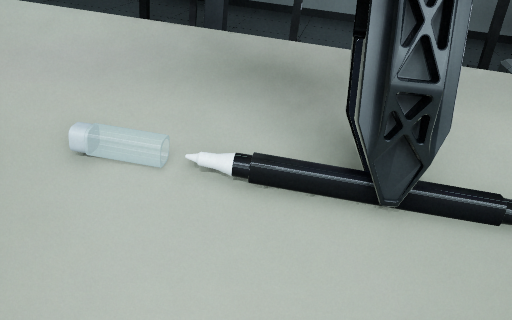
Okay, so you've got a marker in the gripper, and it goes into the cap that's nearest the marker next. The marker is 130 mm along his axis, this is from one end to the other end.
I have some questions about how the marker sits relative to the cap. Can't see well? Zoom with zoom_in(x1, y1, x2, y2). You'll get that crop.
zoom_in(150, 90, 290, 230)
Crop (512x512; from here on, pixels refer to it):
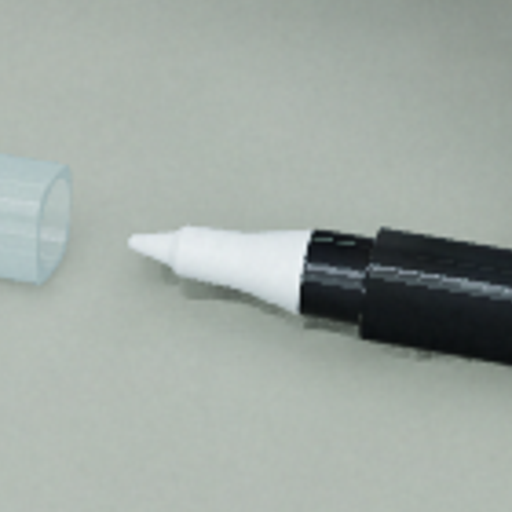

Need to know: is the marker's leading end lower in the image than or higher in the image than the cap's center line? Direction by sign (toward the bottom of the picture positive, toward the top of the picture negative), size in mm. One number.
0
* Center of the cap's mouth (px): (54, 224)
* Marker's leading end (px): (127, 241)
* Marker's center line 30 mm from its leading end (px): (439, 294)
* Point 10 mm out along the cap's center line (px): (156, 241)
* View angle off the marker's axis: 78 deg
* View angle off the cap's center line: 74 deg
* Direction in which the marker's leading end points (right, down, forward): [-0.98, -0.17, 0.07]
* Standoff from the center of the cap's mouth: 7 mm
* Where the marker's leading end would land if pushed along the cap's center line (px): (53, 228)
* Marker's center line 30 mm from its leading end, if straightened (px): (438, 293)
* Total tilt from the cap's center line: 1 deg
